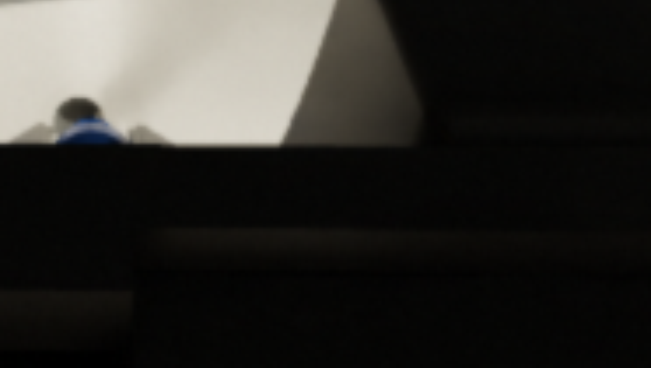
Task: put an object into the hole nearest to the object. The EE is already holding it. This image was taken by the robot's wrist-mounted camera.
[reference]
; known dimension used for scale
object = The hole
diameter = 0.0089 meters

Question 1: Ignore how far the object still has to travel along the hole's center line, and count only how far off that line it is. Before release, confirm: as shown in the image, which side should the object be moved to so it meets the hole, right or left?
Left
